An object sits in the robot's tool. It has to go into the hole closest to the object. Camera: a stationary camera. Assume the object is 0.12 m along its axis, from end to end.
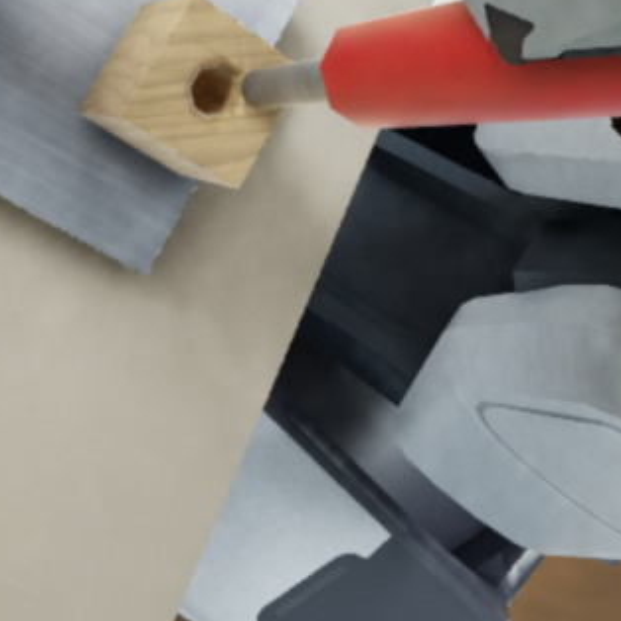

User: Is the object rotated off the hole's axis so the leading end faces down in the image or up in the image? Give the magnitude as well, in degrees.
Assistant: 4° down
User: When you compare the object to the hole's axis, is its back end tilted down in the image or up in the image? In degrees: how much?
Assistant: 4° up
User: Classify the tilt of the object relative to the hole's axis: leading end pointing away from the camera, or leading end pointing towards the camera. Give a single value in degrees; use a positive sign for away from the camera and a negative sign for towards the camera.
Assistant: -2
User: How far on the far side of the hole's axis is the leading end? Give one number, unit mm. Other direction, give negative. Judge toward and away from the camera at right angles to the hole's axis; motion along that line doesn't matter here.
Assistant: 8.9
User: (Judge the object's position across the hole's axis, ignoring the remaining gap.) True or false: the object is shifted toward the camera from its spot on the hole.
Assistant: False
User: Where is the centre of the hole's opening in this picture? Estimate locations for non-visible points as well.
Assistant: (217,91)
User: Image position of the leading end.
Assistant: (257,89)
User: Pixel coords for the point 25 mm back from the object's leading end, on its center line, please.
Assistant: (319,80)
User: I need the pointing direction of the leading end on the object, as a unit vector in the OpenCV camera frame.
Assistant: [-0.50, 0.04, 0.87]
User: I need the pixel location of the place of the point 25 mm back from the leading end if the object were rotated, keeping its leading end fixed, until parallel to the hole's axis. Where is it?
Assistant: (315,90)
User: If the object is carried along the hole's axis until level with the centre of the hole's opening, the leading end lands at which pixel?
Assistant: (256,89)
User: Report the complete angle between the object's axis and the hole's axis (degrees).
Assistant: 5
